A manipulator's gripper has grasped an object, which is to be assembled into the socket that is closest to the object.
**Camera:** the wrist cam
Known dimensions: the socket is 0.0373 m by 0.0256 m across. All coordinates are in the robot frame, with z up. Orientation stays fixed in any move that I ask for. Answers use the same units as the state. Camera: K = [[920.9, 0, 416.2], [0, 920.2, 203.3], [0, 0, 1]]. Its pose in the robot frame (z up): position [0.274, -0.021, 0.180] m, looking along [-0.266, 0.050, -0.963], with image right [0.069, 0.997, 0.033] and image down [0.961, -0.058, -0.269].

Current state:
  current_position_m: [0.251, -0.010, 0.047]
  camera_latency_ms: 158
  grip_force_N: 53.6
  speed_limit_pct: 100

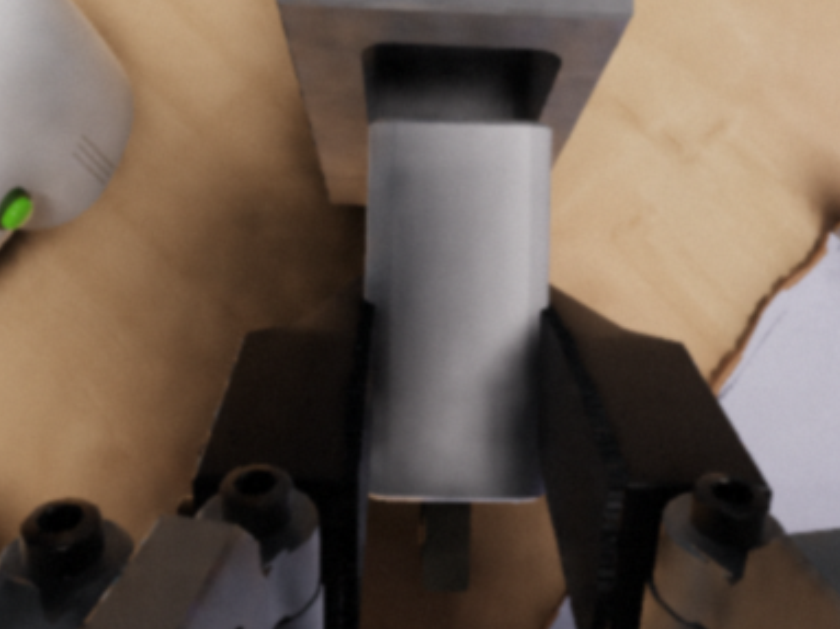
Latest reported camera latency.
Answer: 158 ms
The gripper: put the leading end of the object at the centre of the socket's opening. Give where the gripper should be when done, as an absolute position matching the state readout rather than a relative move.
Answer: [0.247, -0.009, 0.048]
